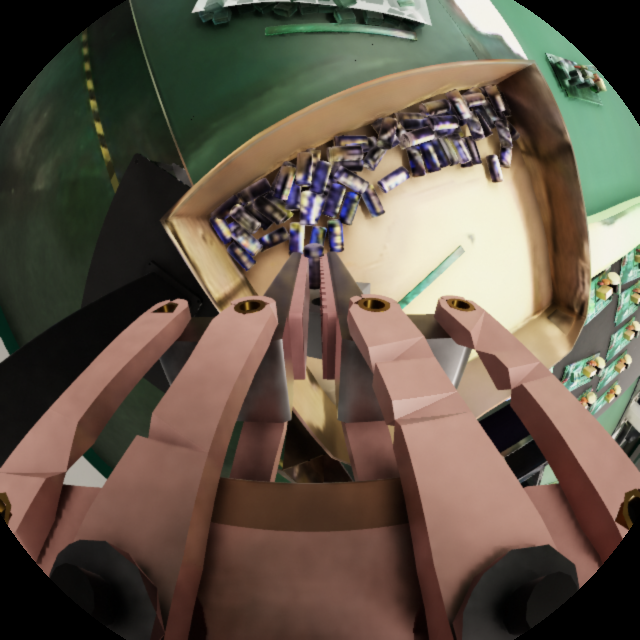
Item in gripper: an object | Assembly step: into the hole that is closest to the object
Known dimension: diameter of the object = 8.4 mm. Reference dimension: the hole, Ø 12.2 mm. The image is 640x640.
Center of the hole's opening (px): [325, 301]
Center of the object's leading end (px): [314, 286]
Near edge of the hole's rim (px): [325, 305]
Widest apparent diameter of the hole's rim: 27 px
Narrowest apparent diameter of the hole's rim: 9 px
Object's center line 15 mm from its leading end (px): [313, 253]
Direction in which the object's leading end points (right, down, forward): [0.02, 0.83, 0.56]
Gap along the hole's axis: 7.1 mm
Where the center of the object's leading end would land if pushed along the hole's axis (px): [315, 301]
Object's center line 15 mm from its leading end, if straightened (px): [312, 251]
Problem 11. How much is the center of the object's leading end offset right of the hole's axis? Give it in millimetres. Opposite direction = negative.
-4.0
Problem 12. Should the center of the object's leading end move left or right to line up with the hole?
Right
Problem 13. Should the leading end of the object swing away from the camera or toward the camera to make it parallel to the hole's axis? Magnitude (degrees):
Toward, 10°
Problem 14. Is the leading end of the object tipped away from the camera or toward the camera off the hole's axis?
Away
